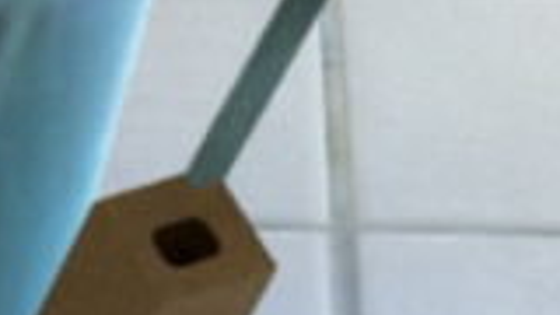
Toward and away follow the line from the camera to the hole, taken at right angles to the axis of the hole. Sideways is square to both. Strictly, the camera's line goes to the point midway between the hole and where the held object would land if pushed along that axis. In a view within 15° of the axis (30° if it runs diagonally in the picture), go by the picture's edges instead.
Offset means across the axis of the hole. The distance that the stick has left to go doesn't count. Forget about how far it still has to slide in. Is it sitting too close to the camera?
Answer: No
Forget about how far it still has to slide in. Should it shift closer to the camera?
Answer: Yes
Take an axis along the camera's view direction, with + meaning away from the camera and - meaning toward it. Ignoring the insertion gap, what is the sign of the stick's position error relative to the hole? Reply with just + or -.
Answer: +
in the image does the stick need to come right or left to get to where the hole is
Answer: right
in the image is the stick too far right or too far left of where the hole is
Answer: too far left
